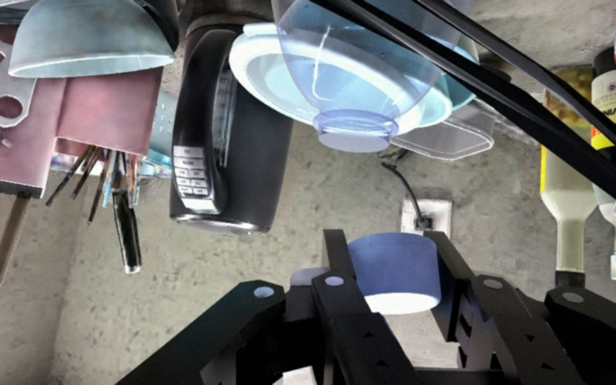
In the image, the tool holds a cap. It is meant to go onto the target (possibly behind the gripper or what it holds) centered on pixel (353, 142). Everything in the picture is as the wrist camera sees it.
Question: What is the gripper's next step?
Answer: Swing the cap's back end 8° to the left and 16° further from the camera, pivoting on its leading end. Move the cap 15.7 mm to the left and 1.6 mm further from the camera. Then guide it straight on.
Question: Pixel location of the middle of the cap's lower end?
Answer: (389, 249)
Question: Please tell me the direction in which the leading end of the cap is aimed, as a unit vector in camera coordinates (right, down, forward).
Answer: [0.01, -0.89, 0.46]
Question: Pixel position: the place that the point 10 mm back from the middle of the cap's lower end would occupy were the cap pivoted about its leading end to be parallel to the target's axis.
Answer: (387, 279)
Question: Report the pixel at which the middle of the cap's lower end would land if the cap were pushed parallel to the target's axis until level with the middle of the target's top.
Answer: (398, 144)
